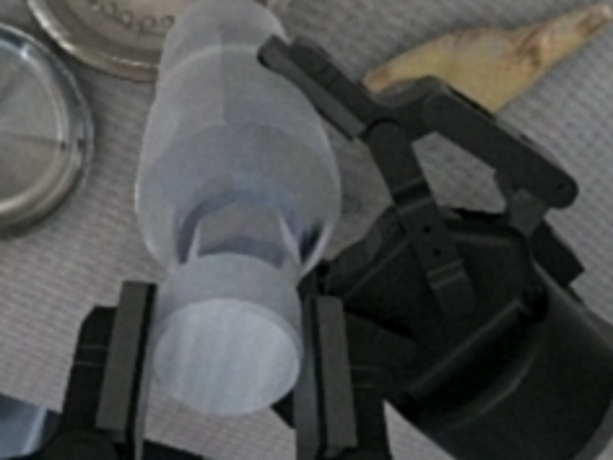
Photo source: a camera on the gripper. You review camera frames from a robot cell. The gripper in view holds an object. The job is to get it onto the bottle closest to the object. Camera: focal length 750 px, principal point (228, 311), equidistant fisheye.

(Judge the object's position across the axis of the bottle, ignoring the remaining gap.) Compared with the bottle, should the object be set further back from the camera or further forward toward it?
Further forward

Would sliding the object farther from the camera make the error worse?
Yes

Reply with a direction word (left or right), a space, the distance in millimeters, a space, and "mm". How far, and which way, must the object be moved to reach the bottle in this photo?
right 4 mm

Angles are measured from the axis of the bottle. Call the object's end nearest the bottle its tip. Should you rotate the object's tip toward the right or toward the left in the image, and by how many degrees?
Toward the left, 4°

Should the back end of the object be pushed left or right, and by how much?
Right, 4°

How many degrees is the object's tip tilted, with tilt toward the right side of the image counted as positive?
4°
